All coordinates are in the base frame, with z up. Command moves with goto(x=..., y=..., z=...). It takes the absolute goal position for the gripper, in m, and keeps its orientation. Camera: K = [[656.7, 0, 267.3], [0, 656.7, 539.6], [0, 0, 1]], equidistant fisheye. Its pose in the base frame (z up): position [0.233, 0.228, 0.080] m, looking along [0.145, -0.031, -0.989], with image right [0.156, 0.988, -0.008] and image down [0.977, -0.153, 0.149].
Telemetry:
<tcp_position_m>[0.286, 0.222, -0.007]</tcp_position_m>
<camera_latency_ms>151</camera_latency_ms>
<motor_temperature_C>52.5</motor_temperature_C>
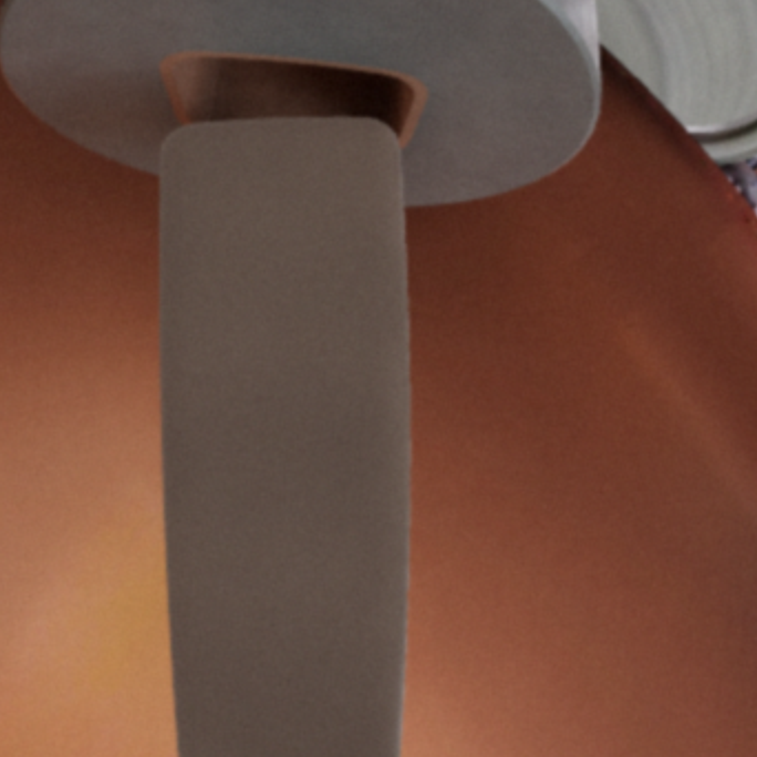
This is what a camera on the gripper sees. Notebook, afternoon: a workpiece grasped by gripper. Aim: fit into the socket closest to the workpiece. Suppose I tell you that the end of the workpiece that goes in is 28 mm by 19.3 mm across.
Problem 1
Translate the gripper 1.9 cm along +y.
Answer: goto(x=0.286, y=0.241, z=-0.007)

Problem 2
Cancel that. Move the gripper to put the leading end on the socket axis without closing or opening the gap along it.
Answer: goto(x=0.286, y=0.223, z=-0.009)
